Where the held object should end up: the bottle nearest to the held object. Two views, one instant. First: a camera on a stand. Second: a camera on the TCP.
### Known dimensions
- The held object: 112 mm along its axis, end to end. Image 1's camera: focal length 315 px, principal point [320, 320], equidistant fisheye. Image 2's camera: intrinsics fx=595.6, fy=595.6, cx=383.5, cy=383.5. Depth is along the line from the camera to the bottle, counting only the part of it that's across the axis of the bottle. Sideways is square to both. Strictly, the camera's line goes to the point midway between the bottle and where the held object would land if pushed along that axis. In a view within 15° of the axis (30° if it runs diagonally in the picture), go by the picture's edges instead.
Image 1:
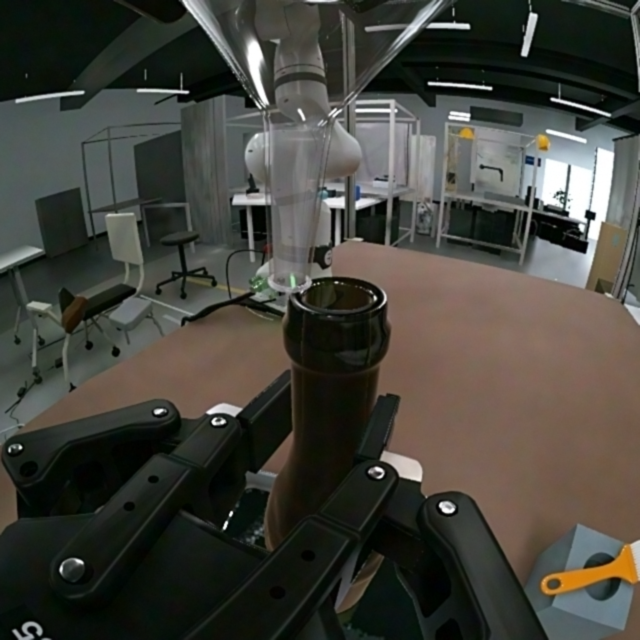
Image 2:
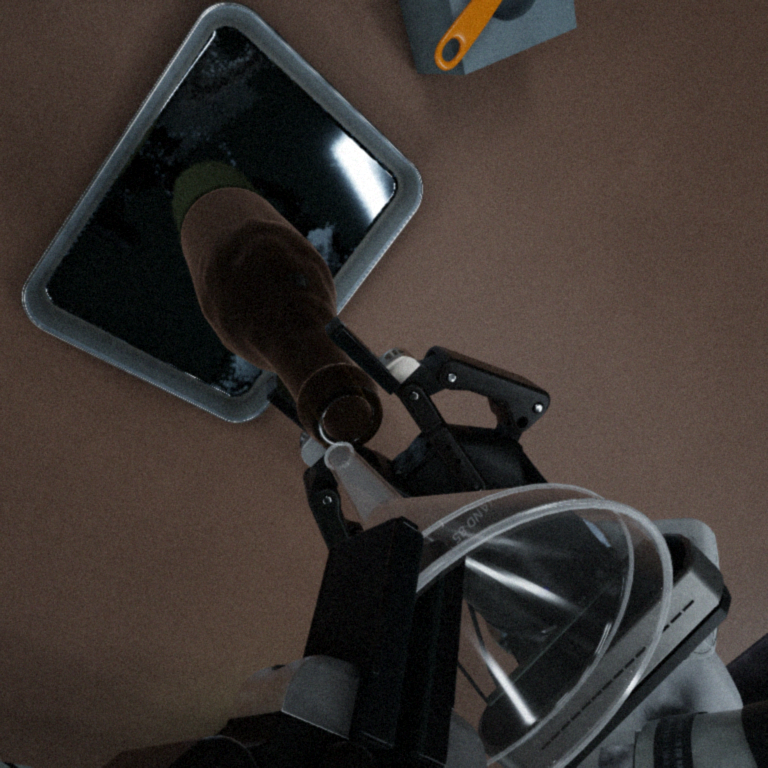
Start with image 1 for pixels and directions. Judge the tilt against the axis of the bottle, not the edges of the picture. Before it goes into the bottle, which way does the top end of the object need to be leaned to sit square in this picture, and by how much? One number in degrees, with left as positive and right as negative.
5°
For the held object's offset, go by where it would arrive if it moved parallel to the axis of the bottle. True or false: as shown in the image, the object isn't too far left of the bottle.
False
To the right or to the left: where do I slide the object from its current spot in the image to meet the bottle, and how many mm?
To the right, 14 mm
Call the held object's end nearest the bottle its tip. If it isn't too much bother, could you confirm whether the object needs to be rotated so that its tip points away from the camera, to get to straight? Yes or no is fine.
No
